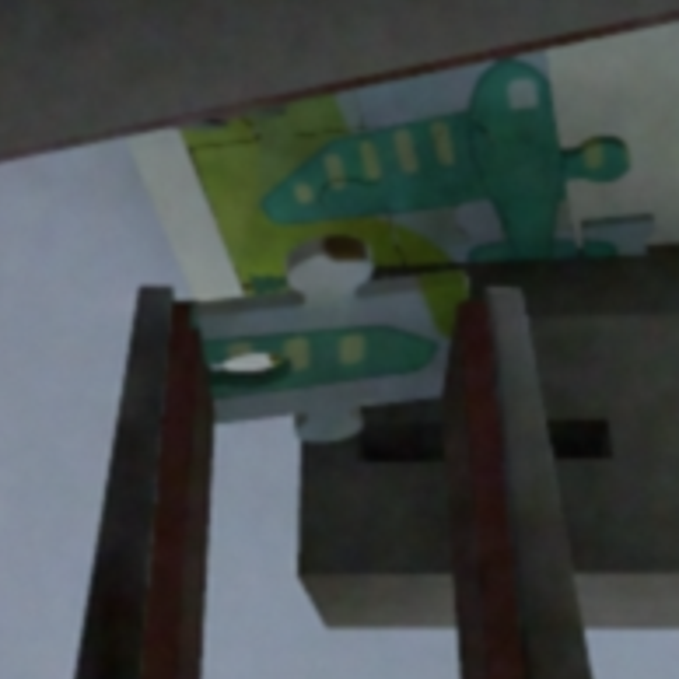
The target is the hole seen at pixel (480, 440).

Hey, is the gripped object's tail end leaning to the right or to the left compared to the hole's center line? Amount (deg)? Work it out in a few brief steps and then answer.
Leading end at (328,434)
30 mm back along its center line: (328,331)
If it were straight, that would be at (293,335)
The difference has a component of 35.3 px to the right
At about 9.35 px/mm, that's 35.3 / 9.35 = 3.8 mm
Its tail end leans asin(3.8 / 30) = 7° that way, so its leading end points to the left
Answer: 7° right
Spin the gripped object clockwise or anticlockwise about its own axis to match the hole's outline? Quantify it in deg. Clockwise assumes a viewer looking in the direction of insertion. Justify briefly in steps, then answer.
Across its leading end, its midline runs from (302,437) to (353,431)
Matched to the hole, that would run from (302,433) to (353,434)
So it's rolled about 9° anticlockwise
Answer: 9° clockwise
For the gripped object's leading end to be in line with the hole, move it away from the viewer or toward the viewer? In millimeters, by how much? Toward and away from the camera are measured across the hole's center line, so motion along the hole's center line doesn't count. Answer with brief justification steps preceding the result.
Leading end at (328,434), hole at (480,440)
Gap along the axis ≈ 2.0 mm
Pushed straight in, it lands at (330,439)
Its miss has a component of 30.3 px away from the viewer
Scale that way ≈ 7.75 px/mm
Offset = 30.3 / 7.75 = 3.9 mm
Answer: 3.9 mm toward
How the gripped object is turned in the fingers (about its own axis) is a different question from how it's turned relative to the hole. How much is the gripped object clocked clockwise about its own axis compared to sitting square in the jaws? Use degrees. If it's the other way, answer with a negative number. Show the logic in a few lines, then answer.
Across its leading end, its midline runs from (302,437) to (353,431)
Square in the fingers, that would run from (302,434) to (353,434)
So it's rolled about 8° anticlockwise
Answer: -8
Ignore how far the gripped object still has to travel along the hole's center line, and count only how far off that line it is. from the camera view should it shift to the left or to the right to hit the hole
to the right
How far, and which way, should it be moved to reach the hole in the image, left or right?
18.6 mm right
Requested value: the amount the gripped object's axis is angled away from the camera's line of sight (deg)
21
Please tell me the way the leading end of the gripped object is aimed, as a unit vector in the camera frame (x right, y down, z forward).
[0.04, 0.58, 0.81]
